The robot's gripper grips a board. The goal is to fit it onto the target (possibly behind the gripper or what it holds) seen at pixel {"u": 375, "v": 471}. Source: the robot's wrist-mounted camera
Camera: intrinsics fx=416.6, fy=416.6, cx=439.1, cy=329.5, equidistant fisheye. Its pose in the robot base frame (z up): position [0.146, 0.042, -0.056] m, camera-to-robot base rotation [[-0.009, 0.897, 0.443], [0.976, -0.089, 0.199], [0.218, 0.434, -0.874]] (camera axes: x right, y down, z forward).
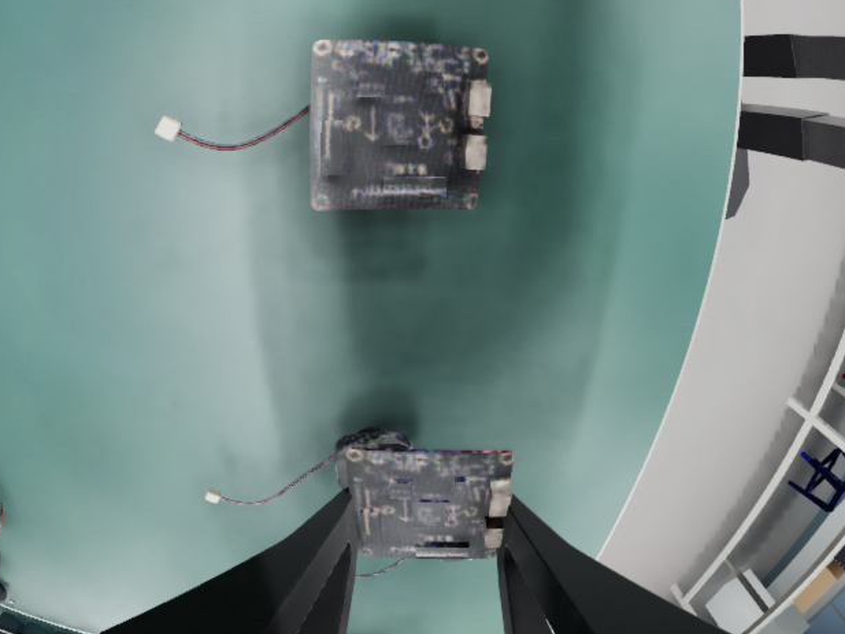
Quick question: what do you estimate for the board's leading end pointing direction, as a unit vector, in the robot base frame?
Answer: [0.10, 0.20, -0.97]
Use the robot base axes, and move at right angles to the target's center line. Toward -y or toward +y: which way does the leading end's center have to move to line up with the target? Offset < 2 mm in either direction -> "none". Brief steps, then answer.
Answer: Move to the right ≈ -12.5 mm, along [-0.08, 1.00, 0.00]
Move further from the camera ≈ 12.4 mm, along [1.00, 0.08, 0.00]
y: -12.5 × 1.0 + 12.4 × 0.08 = -11.5 mm
Final answer: -y
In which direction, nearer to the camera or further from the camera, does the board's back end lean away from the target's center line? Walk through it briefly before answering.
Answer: If it were straight, the board would be seen about 51° from end-on
It's seen about 45° from end-on
Its back end leans 51 - 45 = 6° nearer to the camera, so its leading end points further from the camera
Final answer: nearer
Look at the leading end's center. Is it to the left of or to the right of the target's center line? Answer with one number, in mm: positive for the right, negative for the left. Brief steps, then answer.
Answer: Leading end at (428, 507), target at (375, 471)
Gap along the axis ≈ 28.2 mm
Pushed straight on, it lands at (409, 436)
Its miss has a component of 40.4 px to the right
Scale that way ≈ 3.23 px/mm
Offset = 40.4 / 3.23 = 12.5 mm
Final answer: 12.5
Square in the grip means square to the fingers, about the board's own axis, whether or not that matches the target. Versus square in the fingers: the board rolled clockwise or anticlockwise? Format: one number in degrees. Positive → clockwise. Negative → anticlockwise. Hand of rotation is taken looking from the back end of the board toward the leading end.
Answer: 0
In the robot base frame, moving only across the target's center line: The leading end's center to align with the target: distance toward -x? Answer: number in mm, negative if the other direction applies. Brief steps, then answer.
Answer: Move to the right ≈ -12.5 mm, along [-0.08, 1.00, 0.00]
Move further from the camera ≈ 12.4 mm, along [1.00, 0.08, 0.00]
x: -12.5 × -0.08 + 12.4 × 1.0 = 13.4 mm
Final answer: -13.4
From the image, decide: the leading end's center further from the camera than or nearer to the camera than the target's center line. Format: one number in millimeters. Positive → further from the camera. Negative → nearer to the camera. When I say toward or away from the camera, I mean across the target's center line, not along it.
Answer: -12.4
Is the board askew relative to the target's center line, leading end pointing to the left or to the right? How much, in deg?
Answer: 11° right
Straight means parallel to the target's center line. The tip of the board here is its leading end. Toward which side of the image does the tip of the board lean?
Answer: Right
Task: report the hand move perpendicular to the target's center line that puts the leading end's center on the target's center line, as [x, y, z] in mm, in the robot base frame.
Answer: [13.3, -11.5, 0.0]
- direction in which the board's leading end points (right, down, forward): [-0.01, -0.35, 0.94]
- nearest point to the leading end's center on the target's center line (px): (386, 543)
